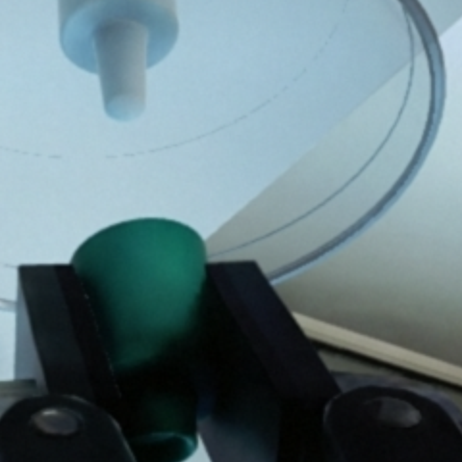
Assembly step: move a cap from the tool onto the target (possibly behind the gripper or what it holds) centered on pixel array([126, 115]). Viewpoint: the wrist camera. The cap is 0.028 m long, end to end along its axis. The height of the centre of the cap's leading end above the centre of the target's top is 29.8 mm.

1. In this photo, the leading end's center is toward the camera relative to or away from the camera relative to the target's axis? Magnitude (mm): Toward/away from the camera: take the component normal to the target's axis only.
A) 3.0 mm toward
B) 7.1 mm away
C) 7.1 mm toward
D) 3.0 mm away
C
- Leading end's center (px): (135, 255)
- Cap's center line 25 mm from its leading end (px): (152, 432)
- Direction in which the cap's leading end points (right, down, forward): [0.02, -0.81, 0.58]
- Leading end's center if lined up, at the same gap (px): (143, 286)
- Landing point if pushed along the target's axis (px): (118, 82)
